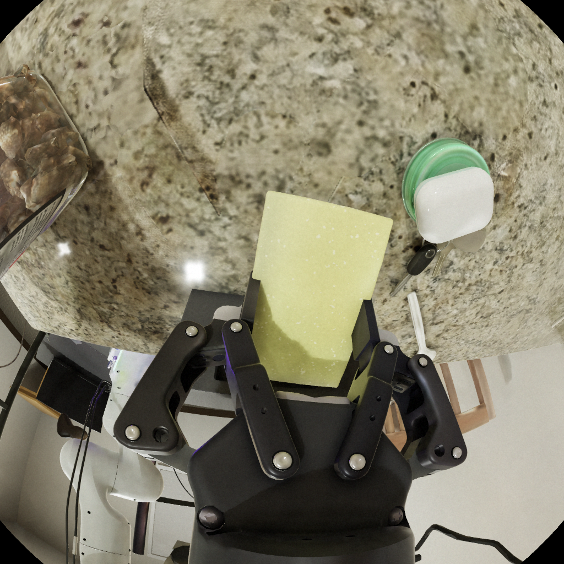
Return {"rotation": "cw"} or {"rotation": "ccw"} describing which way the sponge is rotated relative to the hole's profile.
{"rotation": "cw"}
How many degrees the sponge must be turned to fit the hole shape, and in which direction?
4° counterclockwise
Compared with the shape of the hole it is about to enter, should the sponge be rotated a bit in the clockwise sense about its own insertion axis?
No
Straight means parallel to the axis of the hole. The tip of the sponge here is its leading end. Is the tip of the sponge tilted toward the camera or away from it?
toward
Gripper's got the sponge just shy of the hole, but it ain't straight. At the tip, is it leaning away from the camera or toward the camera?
Toward
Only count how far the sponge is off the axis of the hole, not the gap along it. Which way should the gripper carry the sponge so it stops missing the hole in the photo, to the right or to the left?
It should carry it to the left.
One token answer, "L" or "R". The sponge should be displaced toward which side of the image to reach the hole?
L
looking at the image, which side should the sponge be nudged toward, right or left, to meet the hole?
left
